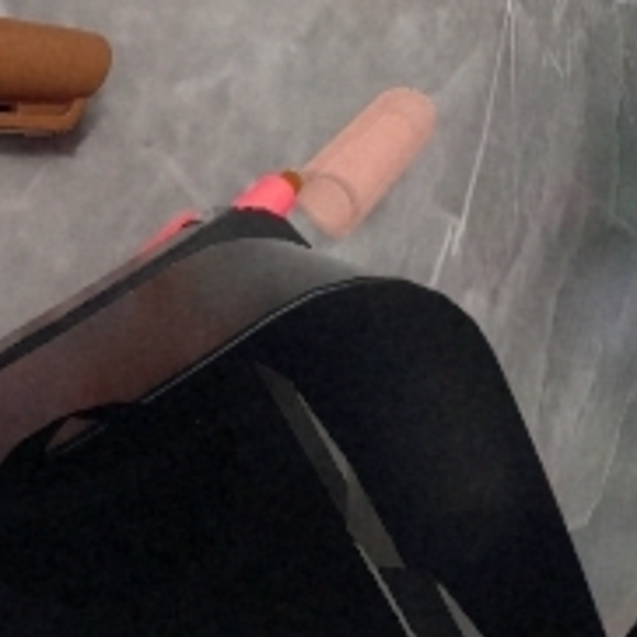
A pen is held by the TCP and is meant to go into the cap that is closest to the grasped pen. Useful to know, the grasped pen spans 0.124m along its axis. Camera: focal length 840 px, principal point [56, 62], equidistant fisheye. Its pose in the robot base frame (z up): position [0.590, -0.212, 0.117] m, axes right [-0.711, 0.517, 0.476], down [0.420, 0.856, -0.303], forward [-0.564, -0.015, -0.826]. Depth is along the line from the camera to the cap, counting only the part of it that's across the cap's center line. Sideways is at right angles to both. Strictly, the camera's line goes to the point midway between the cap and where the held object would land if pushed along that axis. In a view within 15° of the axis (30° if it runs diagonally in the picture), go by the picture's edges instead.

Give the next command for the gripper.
Tilt the pen's rear end 4 degrees away from the camera, pivoting on its leading end. Move the pen 7 mm down in the image and 6 mm away from the camera. Then slide it straight in.

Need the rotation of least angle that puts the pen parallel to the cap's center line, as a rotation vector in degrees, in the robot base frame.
[0, 4, 1]

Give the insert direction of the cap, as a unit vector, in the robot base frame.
[-1.00, 0.00, 0.01]

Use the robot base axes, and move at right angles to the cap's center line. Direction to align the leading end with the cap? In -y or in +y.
+y

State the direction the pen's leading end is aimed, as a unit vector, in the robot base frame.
[-1.00, 0.01, -0.07]
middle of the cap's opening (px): [327, 202]
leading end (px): [299, 175]
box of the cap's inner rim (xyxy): [303, 177, 351, 225]
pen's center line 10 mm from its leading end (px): [271, 202]
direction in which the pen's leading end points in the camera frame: [0.68, -0.39, 0.62]
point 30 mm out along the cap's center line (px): [234, 294]
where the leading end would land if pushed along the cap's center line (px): [316, 158]
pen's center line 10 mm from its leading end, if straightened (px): [268, 204]
